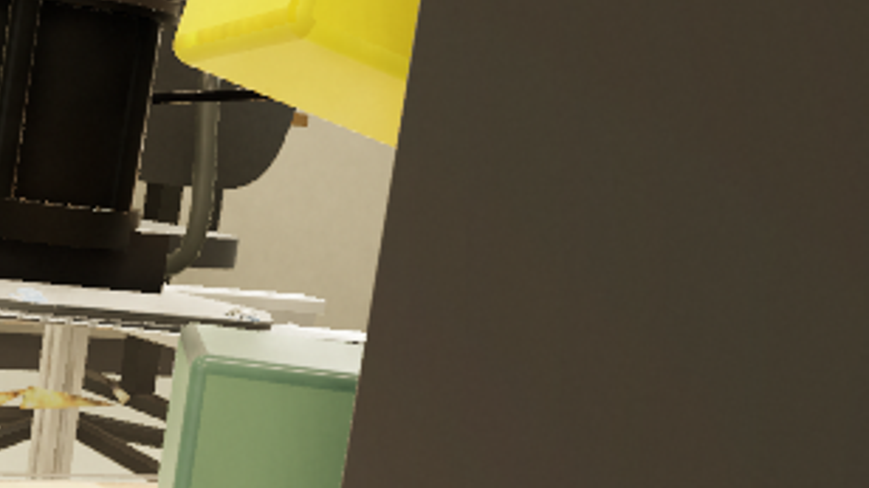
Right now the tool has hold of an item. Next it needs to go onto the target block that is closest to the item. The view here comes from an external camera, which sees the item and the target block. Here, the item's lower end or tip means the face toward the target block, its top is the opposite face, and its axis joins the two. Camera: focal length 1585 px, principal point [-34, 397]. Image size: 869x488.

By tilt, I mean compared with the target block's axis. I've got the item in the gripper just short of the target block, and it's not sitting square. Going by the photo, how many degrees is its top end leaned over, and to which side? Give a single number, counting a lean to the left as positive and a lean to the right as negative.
-10°

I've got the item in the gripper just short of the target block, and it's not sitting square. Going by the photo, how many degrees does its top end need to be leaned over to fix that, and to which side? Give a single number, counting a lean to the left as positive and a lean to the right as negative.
10°

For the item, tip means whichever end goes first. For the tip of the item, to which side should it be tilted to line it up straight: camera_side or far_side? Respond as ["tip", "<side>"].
["tip", "far_side"]

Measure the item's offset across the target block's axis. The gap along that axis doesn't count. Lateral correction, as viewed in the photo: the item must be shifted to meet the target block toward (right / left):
Left
